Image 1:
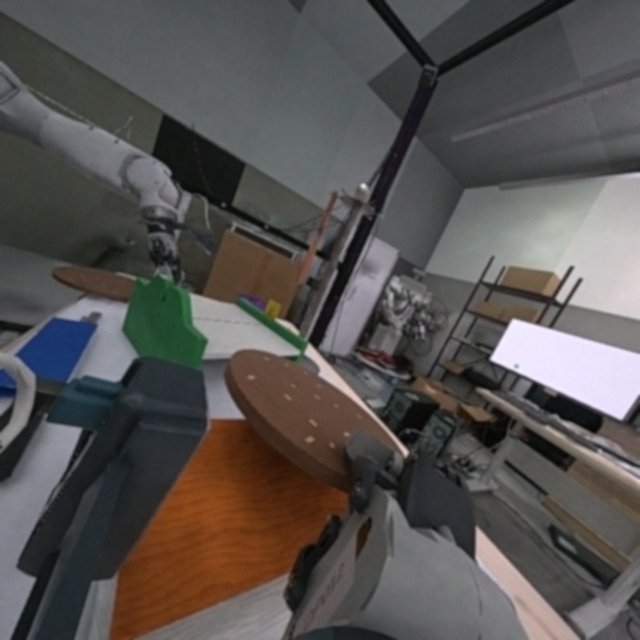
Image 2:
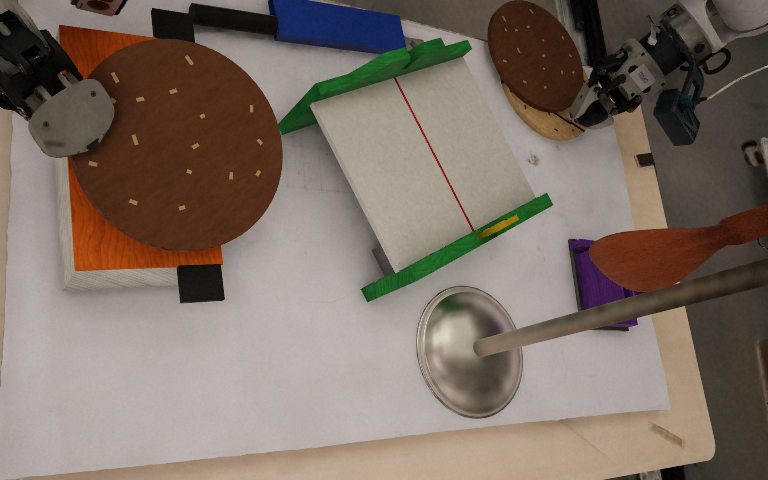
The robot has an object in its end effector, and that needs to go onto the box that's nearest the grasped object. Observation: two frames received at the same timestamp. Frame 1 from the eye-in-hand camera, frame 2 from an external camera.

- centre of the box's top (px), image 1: (295, 468)
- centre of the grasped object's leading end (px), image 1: (315, 411)
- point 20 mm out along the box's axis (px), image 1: (304, 447)
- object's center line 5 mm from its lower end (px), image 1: (318, 406)
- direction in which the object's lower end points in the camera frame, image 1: [-0.53, 0.85, 0.02]
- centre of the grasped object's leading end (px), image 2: (181, 146)
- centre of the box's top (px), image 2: (142, 145)
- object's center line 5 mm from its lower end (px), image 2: (183, 145)
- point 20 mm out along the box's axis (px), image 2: (147, 136)
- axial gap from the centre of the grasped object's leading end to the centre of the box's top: 37.2 mm
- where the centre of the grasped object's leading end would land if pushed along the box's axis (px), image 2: (169, 163)
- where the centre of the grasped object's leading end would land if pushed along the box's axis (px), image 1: (299, 446)

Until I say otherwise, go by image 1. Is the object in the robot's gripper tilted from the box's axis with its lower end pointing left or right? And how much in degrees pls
left, 7°

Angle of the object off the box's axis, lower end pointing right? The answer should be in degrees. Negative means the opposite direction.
-7

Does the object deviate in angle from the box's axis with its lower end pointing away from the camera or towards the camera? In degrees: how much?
towards, 9°

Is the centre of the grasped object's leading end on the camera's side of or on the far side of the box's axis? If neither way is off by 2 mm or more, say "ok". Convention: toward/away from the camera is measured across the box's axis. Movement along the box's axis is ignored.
far side

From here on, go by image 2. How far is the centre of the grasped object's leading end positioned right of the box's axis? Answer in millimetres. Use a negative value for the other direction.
24.1
